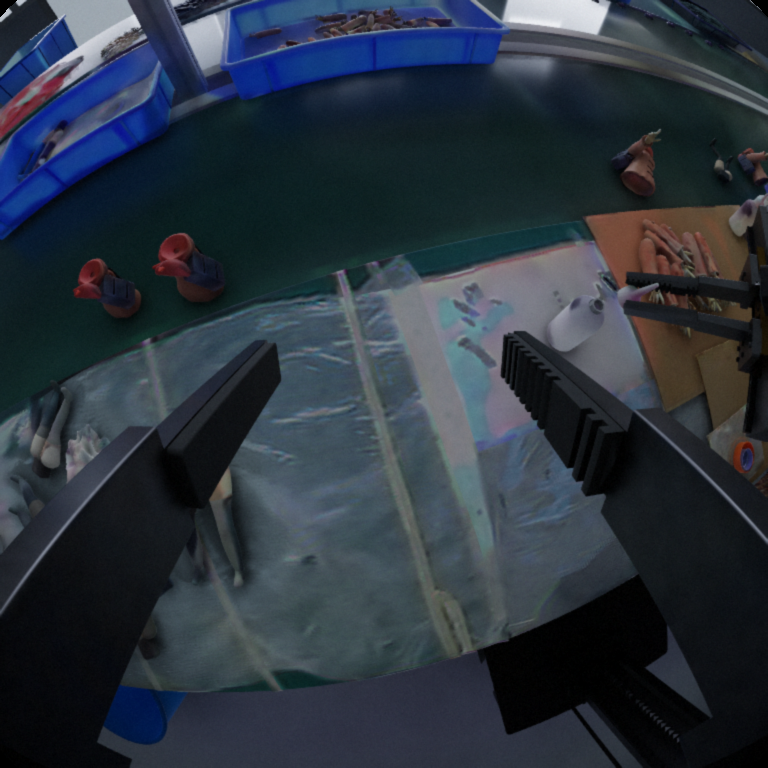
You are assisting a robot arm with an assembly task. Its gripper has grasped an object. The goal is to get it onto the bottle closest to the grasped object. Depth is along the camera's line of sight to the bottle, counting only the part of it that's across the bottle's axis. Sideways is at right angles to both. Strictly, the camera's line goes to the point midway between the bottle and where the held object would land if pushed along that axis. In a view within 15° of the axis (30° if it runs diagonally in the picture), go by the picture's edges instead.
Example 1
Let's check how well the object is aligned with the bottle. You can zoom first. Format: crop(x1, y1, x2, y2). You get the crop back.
crop(560, 250, 670, 360)
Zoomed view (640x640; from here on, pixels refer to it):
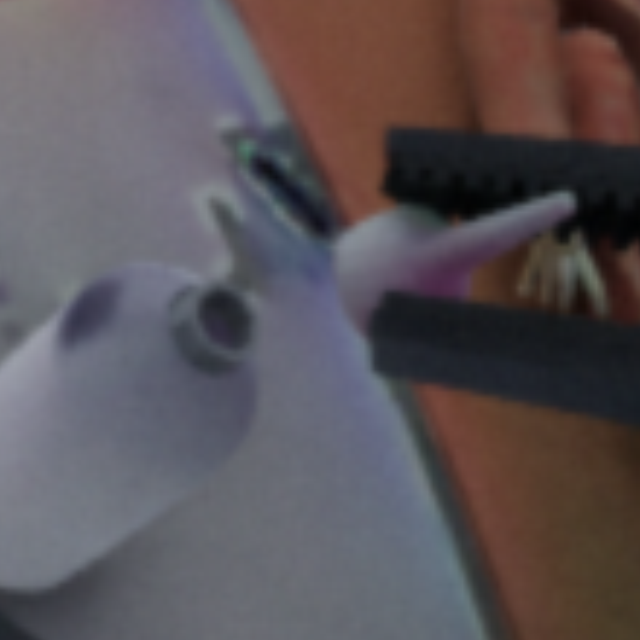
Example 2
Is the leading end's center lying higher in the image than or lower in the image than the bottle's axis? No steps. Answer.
Lower
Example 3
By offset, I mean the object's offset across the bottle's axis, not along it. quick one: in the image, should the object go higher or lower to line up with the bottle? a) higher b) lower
a
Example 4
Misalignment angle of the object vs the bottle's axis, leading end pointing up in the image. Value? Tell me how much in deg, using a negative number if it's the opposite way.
8
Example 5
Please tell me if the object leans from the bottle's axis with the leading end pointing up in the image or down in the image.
Up
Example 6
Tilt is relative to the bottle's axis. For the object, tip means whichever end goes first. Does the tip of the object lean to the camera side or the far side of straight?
It leans to the camera side, by 9°.
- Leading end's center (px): (372, 289)
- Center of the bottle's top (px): (226, 319)
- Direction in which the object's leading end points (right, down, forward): [-0.20, 0.12, 0.97]
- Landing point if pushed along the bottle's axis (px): (263, 362)
